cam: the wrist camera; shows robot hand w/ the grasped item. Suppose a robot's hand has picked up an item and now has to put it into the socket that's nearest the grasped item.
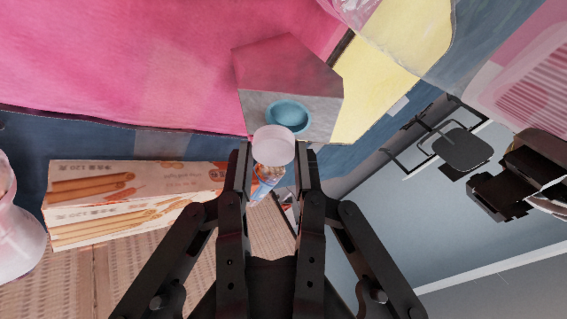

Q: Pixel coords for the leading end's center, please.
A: [274, 140]

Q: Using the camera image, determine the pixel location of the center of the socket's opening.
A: [287, 118]

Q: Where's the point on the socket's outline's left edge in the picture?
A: [268, 114]

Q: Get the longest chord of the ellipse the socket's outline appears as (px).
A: 40

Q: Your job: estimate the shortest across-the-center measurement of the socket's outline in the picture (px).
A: 30

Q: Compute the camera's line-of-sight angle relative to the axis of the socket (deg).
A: 43

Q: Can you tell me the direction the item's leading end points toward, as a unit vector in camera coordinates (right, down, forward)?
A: [0.01, -0.80, 0.60]

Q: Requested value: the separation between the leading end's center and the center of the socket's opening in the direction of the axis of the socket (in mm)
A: 23.3

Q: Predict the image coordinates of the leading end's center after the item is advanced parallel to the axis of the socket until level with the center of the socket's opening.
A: [278, 119]

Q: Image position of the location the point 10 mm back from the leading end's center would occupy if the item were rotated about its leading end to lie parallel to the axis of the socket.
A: [271, 150]

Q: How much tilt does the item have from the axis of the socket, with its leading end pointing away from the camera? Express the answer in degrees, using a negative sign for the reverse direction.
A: 4

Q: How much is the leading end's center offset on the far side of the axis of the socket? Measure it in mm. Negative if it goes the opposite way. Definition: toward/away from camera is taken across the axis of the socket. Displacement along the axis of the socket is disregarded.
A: 2.7

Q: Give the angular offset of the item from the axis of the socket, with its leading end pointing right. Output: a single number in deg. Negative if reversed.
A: -7

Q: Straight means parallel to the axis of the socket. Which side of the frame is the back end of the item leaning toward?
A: Right

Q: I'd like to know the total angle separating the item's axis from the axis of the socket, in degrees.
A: 8
